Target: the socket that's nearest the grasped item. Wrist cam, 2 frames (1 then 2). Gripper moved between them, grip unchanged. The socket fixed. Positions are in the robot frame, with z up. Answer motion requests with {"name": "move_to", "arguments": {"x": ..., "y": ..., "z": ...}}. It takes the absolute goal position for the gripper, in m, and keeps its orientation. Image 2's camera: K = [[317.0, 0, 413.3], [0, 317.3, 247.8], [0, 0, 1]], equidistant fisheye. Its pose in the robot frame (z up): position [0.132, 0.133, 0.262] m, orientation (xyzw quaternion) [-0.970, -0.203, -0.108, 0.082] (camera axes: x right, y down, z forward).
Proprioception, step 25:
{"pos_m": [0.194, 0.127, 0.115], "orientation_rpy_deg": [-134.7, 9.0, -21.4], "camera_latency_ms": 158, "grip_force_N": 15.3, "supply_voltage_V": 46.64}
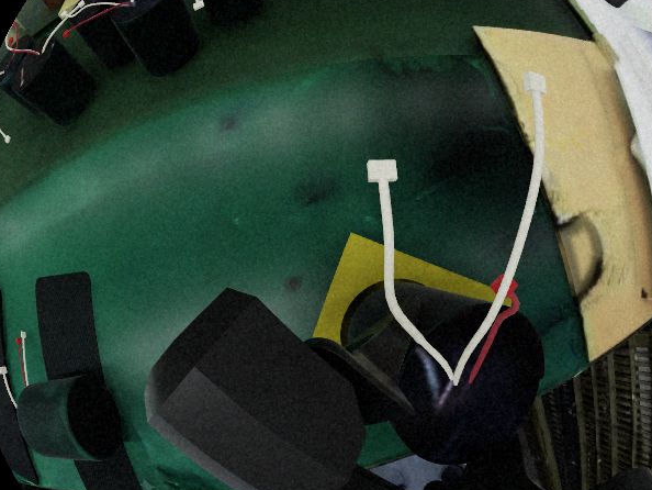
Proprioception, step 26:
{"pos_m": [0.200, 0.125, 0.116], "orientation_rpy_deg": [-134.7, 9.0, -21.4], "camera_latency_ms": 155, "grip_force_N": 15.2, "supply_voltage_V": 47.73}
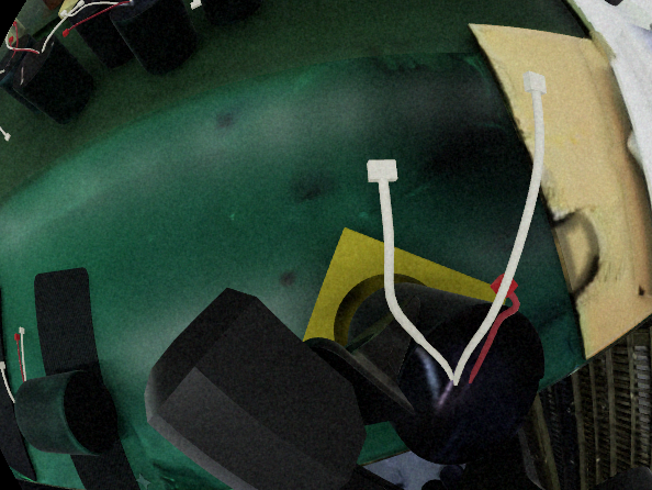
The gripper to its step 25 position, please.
{"name": "move_to", "arguments": {"x": 0.194, "y": 0.127, "z": 0.115}}
